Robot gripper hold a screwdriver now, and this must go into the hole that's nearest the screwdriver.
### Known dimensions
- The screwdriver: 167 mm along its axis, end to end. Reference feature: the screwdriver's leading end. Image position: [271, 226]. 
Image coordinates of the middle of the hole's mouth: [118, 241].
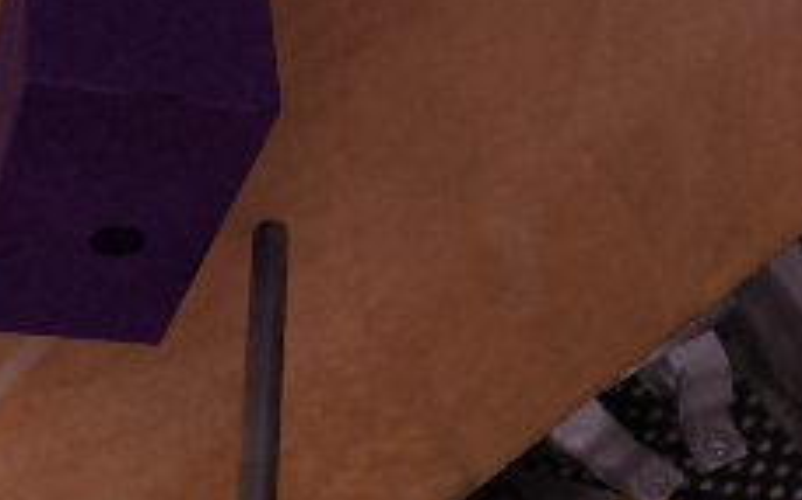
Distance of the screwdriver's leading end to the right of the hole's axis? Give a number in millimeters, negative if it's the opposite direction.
20

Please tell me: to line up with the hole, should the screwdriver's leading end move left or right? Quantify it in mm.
Left, 20 mm

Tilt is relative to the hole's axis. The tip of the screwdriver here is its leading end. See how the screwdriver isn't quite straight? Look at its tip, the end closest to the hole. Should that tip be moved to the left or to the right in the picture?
Left

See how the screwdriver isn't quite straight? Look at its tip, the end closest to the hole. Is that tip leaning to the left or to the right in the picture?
Right

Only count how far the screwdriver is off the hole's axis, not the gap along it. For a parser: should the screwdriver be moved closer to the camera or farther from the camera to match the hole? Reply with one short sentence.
It should be moved farther from the camera.

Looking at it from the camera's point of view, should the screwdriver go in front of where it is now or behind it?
behind
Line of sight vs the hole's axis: 56.9 degrees
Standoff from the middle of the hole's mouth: 2 mm
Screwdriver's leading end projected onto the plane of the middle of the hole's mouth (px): [270, 216]
